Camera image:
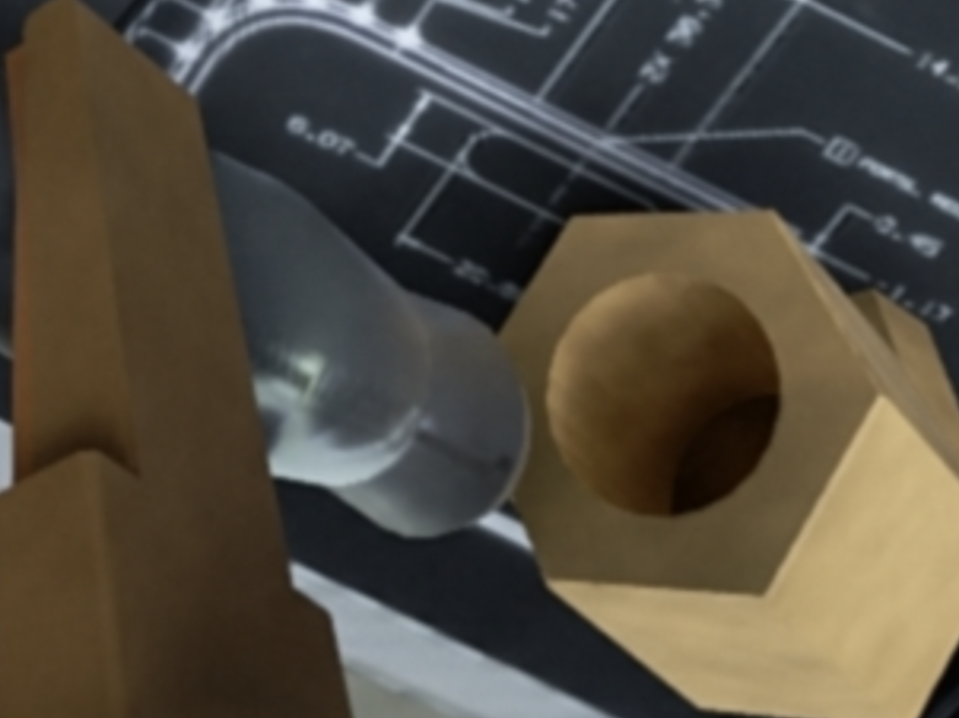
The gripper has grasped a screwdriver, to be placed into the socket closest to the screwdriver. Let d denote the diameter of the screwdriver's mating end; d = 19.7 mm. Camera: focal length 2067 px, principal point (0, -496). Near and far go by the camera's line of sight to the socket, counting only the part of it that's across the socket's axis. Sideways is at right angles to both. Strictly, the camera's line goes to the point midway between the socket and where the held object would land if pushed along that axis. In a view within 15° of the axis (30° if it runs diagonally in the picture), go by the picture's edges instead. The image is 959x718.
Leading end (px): (452, 431)
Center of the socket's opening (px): (660, 390)
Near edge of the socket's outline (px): (754, 470)
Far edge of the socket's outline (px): (574, 317)
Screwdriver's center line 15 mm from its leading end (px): (354, 381)
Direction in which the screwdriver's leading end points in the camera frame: [0.66, 0.52, 0.54]
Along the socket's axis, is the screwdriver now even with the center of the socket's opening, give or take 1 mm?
No
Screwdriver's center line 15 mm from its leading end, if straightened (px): (369, 361)
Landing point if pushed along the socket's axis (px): (478, 454)
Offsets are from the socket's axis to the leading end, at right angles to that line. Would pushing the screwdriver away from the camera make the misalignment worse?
Yes
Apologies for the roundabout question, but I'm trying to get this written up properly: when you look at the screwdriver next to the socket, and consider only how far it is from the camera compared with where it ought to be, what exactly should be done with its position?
Move it closer to the camera
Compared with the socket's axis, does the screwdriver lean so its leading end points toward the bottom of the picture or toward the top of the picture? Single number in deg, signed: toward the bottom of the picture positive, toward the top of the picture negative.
-8
